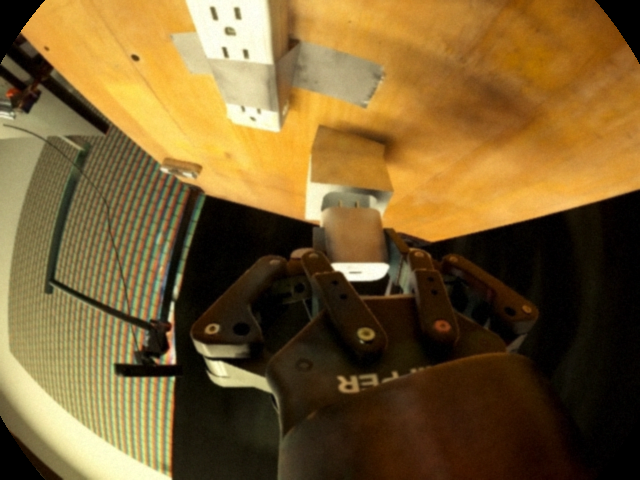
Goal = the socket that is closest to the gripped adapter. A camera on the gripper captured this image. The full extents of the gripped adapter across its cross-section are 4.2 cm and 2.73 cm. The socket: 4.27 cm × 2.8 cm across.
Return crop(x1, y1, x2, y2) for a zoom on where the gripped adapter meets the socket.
crop(250, 110, 410, 270)
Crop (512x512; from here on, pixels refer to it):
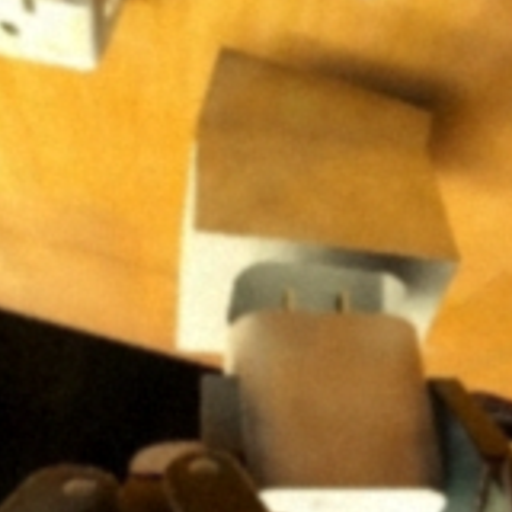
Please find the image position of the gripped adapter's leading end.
(313, 293)
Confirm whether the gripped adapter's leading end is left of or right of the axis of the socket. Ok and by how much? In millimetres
0 mm
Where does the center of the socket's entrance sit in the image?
(316, 308)
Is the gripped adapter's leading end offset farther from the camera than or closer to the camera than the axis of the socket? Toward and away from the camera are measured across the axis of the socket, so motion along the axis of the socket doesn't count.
Closer
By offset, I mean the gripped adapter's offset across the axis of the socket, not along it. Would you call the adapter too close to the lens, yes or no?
Yes
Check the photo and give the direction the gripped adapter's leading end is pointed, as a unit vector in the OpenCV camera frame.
[-0.02, -0.85, 0.52]
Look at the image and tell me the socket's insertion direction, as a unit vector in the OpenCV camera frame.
[-0.01, -0.80, 0.60]
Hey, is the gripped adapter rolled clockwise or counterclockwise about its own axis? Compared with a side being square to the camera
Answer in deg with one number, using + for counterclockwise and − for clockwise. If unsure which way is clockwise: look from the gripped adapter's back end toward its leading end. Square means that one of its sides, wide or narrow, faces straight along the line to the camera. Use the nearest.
-13
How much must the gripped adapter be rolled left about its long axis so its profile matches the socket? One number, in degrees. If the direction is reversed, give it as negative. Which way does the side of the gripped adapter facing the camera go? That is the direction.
-4
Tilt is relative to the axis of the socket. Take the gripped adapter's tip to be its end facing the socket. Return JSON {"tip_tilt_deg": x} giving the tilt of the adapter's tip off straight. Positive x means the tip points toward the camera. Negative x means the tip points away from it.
{"tip_tilt_deg": 5}
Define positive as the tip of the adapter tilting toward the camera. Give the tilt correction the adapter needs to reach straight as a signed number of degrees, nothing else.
-5
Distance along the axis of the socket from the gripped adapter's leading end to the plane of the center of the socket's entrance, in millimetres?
4 mm
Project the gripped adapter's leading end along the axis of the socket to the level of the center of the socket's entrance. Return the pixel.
(312, 281)
